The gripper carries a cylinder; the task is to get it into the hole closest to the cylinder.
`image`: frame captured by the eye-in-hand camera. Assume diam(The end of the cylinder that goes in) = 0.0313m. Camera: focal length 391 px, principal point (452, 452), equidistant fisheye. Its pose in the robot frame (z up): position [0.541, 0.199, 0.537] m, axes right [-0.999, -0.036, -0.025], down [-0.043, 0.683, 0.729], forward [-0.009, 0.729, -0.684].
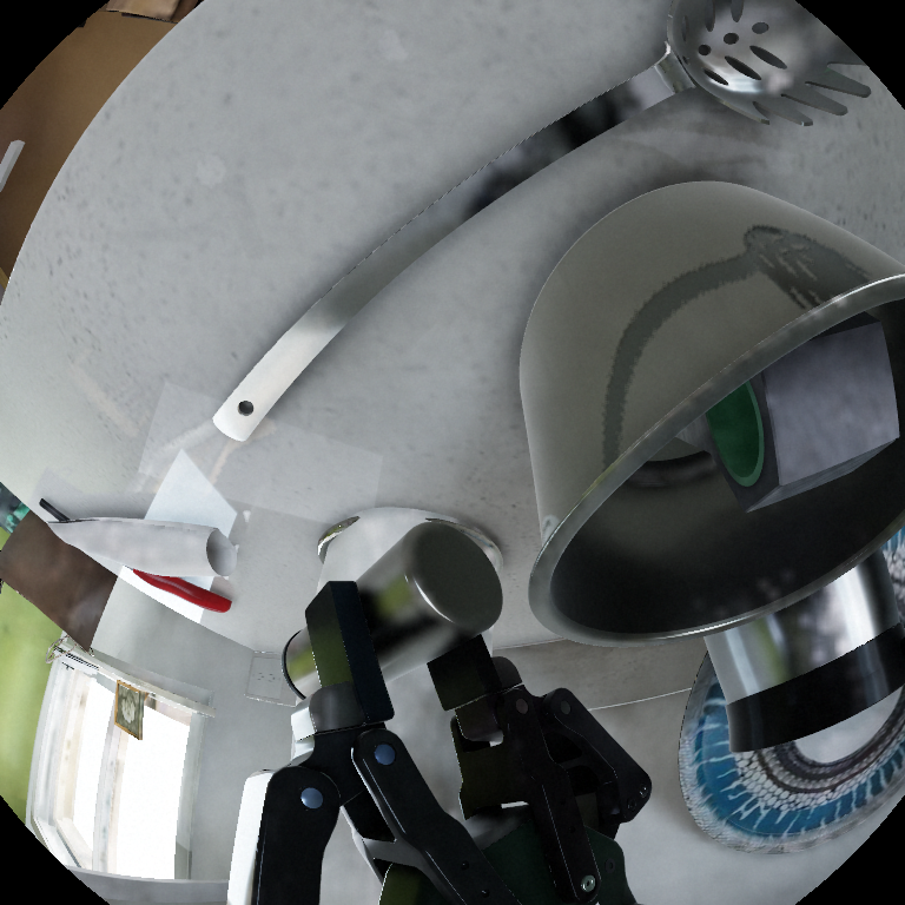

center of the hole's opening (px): (728, 414)
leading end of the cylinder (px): (459, 571)
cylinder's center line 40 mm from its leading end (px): (375, 632)
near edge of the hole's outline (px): (751, 399)
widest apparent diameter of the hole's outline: 131 px
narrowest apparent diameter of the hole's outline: 46 px
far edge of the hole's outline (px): (710, 425)
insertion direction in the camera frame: [0.91, -0.26, -0.31]
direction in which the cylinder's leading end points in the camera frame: [0.63, -0.65, -0.43]
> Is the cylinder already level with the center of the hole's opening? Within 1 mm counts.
no
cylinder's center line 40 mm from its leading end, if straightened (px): (331, 589)
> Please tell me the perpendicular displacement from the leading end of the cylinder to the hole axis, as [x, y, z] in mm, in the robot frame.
[-1.1, 2.3, -27.8]
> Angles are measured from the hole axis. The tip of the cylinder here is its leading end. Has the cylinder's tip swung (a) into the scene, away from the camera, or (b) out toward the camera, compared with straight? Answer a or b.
b
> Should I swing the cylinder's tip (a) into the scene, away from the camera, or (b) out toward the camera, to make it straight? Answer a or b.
a
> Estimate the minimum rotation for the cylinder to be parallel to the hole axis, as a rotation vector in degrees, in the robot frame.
[-5, 10, -26]
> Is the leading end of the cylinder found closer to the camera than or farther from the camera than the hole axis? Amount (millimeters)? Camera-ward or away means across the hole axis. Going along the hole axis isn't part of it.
closer, 17.9 mm
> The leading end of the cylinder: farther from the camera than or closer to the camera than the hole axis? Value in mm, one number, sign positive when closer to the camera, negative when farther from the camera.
17.9
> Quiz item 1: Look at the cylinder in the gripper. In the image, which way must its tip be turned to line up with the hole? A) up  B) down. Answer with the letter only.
B
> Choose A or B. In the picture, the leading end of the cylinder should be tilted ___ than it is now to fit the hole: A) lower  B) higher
A
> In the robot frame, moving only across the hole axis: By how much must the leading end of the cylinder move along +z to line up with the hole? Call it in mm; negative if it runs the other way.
-27.8
